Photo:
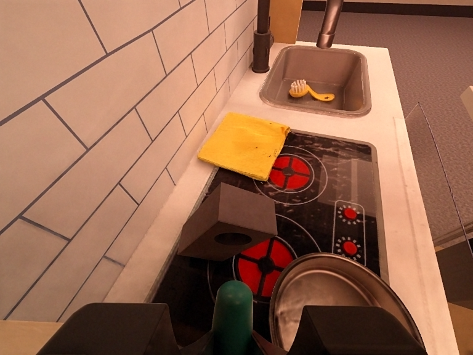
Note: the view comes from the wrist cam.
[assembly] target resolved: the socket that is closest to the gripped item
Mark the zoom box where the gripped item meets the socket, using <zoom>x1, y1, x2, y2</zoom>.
<zoom>150, 155, 350, 355</zoom>
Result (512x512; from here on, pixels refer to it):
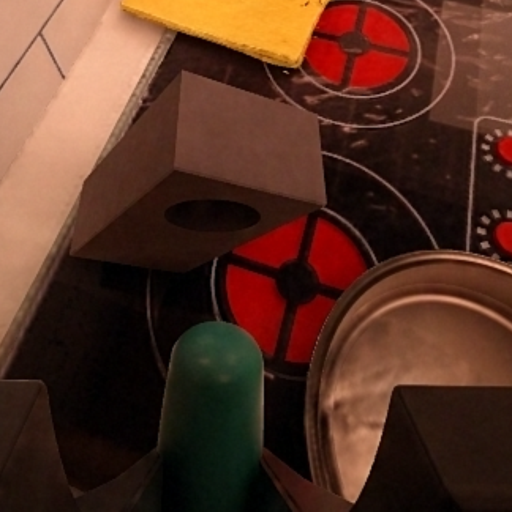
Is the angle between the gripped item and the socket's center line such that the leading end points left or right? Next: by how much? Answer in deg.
Right, 1 degree
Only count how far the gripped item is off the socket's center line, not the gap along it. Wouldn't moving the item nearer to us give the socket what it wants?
Yes
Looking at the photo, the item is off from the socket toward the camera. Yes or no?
No
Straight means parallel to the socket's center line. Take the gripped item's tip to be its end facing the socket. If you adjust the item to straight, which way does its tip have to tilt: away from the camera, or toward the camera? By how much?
Away from the camera, 33 degrees
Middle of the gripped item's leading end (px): (218, 328)
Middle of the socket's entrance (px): (212, 217)
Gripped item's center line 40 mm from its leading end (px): (211, 498)
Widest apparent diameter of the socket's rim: 96 px
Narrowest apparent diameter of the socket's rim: 33 px
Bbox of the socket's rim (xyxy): [164, 199, 260, 232]
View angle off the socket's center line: 71 degrees
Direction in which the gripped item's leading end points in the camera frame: [0.04, -1.00, 0.06]
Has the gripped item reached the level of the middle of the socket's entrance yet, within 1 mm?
No
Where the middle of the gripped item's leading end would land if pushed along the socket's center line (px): (220, 223)
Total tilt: 33 degrees
